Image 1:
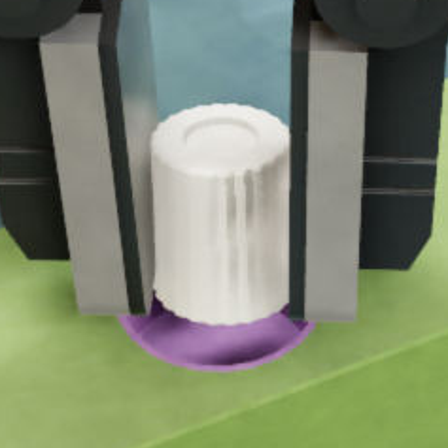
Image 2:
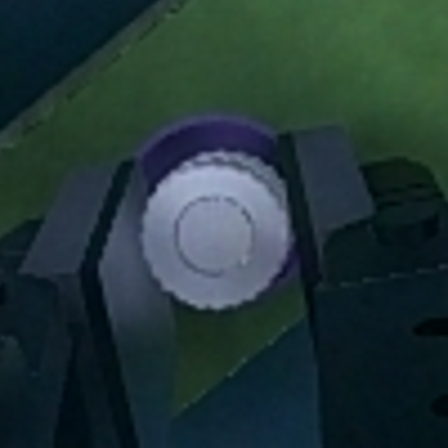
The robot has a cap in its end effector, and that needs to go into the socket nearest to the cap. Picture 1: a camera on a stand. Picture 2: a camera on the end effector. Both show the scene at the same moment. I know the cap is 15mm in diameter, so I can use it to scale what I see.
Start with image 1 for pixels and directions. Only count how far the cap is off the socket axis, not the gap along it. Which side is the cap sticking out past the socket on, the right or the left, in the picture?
right
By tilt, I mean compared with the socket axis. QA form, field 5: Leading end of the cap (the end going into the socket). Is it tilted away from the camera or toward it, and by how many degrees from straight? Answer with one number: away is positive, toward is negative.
-11°
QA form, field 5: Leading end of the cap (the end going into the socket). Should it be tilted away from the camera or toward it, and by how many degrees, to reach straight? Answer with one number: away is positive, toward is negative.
11°
